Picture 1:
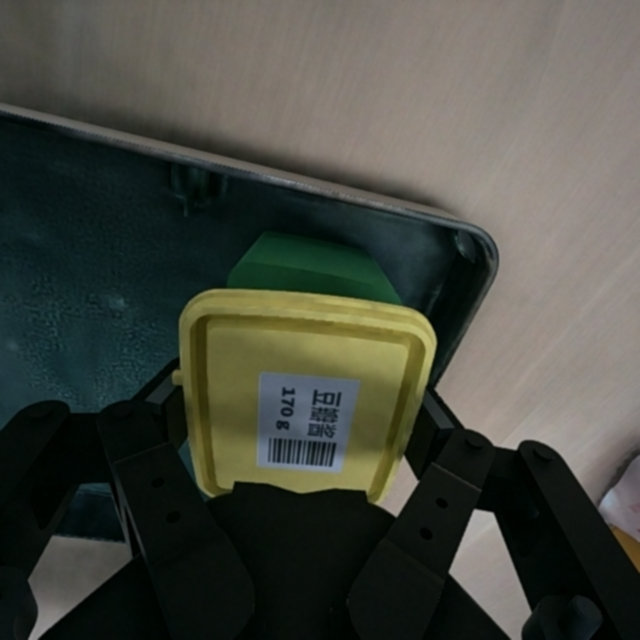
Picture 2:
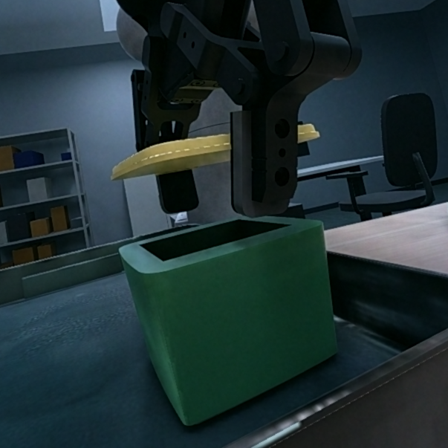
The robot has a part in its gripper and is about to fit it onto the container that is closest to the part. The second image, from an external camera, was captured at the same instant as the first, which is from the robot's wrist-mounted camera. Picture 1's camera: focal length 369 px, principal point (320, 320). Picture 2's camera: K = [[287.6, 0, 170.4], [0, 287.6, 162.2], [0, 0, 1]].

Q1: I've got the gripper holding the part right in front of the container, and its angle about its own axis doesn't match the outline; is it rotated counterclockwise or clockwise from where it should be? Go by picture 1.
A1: It's rotated 7.8° counterclockwise from where it should be.
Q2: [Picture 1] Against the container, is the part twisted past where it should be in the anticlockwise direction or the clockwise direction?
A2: anticlockwise
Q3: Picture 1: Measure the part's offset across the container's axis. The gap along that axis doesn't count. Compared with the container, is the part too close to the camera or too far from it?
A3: Too close
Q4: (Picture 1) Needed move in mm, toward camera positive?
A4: -7 mm
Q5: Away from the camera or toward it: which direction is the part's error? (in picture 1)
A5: Toward the camera.
